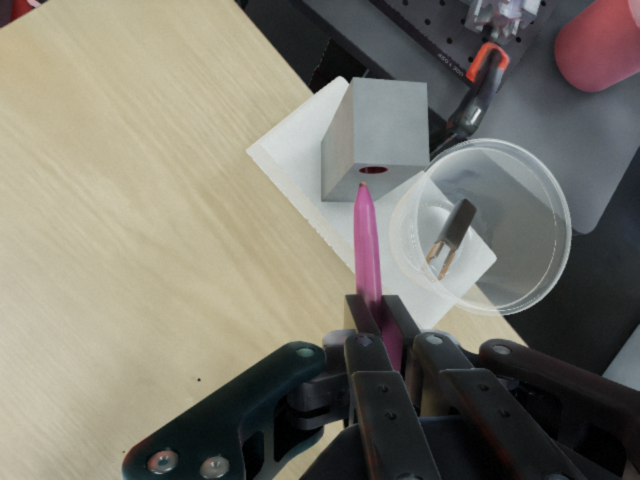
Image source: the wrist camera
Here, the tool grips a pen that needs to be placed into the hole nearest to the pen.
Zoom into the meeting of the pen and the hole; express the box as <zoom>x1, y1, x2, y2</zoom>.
<zoom>300, 130, 410, 240</zoom>
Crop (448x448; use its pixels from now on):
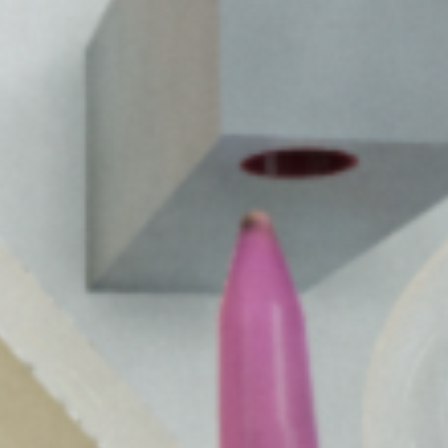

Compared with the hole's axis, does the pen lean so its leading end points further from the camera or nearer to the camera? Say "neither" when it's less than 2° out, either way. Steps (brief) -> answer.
If it were straight, the pen would be seen about 76° from end-on
It's seen about 61° from end-on
Its rear end leans 76 - 61 = 15° nearer to the camera, so its leading end points further from the camera
=> Further

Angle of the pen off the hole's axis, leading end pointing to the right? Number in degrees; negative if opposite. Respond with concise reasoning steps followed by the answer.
Leading end at [255, 213]
20 mm back along its center line: [264, 372]
If it were straight, that would be at [258, 384]
The difference has a component of 6.7 px to the right
At about 8.91 px/mm, that's 6.7 / 8.91 = 0.8 mm
Its rear end leans asin(0.8 / 20) = 2° that way, so its leading end points to the left
=> -2
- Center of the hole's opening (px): [298, 163]
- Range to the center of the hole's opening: 19.7 cm
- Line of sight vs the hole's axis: 74°
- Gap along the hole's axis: 5.7 mm
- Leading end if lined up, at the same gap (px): [299, 211]
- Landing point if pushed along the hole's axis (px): [254, 165]
